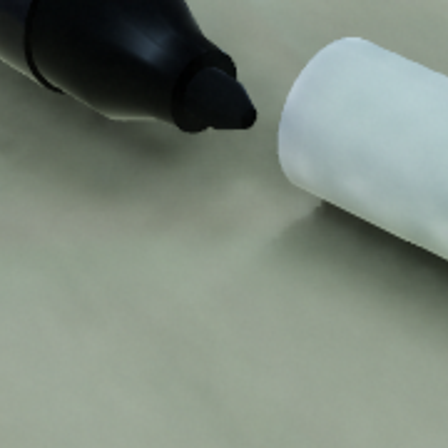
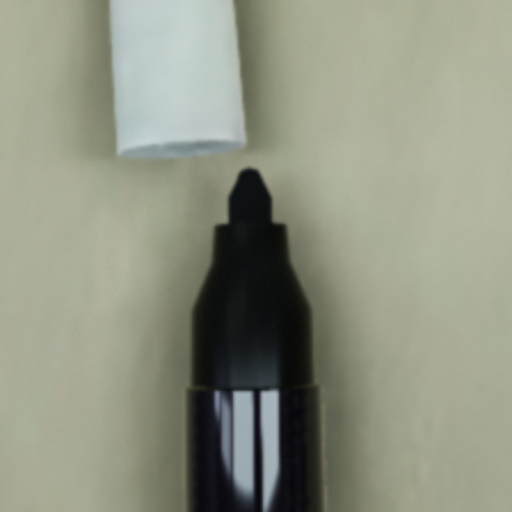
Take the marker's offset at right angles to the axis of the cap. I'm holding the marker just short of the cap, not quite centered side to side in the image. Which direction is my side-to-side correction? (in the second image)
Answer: Leftward.

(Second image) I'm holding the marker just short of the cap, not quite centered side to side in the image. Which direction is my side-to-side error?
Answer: Rightward.

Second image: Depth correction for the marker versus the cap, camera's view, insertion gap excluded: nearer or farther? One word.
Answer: farther

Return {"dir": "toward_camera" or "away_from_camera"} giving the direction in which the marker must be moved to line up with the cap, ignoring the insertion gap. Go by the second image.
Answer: {"dir": "away_from_camera"}

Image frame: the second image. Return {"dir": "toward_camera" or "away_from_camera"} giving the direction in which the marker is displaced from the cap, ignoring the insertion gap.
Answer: {"dir": "toward_camera"}

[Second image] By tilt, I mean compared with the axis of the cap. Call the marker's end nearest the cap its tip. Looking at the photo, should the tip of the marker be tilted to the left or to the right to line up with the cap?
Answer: To the left.
